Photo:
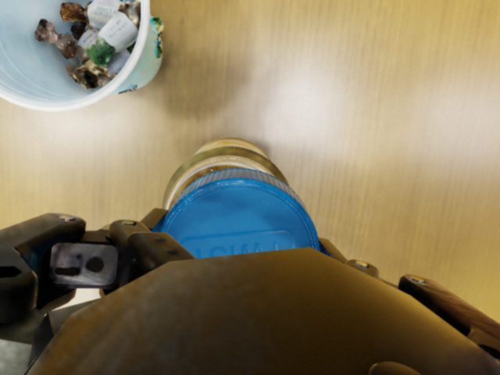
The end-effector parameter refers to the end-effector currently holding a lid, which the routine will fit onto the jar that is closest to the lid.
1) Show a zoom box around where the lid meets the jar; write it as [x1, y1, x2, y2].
[120, 50, 400, 330]
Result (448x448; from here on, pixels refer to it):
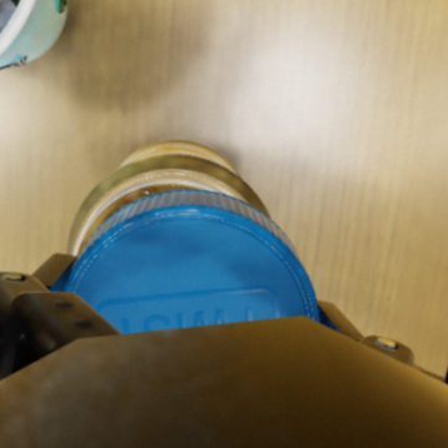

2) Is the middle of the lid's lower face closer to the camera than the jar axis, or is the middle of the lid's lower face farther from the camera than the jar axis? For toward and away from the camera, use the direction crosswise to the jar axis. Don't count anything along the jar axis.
farther

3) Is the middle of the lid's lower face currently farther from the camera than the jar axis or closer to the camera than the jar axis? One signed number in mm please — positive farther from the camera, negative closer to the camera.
6

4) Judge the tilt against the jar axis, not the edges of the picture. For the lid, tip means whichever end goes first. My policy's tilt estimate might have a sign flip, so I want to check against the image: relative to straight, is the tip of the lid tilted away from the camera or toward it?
The tip is tilted toward the camera.

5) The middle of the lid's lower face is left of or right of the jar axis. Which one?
right
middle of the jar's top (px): (172,279)
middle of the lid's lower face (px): (189,307)
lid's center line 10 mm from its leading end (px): (188,320)
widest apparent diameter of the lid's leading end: 240 px
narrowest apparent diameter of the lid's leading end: 224 px
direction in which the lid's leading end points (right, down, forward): [-0.02, -0.24, 0.97]
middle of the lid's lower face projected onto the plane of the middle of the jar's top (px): (189,296)
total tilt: 3°
